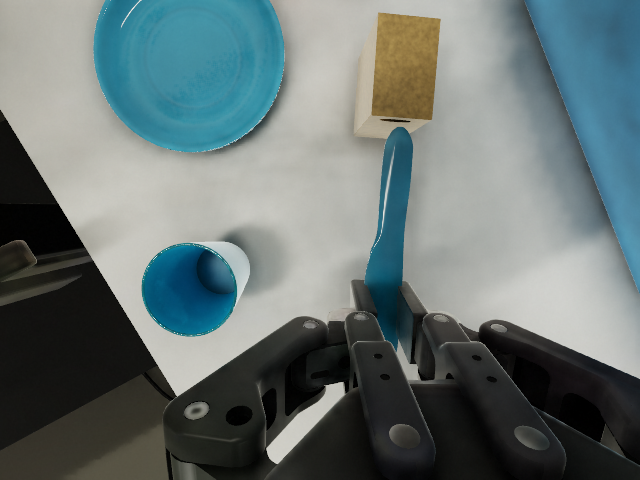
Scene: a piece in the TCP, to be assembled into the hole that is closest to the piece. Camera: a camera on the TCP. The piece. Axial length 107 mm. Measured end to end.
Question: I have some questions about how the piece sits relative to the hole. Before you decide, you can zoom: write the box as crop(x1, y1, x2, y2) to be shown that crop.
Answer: crop(350, 110, 480, 240)
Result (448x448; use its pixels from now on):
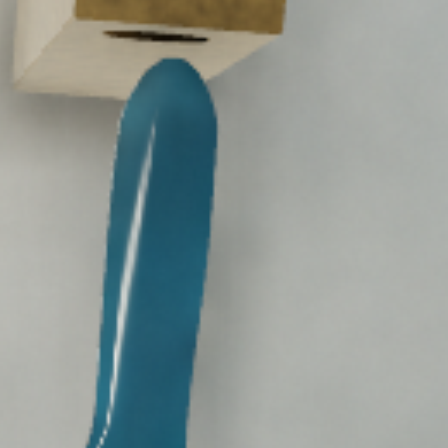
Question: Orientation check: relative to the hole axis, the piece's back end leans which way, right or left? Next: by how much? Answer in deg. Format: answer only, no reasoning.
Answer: Left, 0.4°
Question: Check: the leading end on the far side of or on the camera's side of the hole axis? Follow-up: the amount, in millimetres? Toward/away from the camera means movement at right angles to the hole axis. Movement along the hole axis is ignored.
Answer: Camera's side, 1.8 mm
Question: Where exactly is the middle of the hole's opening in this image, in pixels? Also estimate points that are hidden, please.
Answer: (155, 36)
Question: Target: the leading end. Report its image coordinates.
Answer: (174, 59)
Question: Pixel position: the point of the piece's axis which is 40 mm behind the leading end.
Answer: (147, 375)
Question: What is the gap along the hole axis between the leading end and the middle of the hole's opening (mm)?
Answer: 3.2 mm
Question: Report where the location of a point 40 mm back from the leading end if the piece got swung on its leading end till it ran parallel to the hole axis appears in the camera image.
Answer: (149, 375)
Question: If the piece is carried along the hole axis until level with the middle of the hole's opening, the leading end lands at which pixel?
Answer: (176, 33)
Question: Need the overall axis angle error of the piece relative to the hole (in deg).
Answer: 0.5°
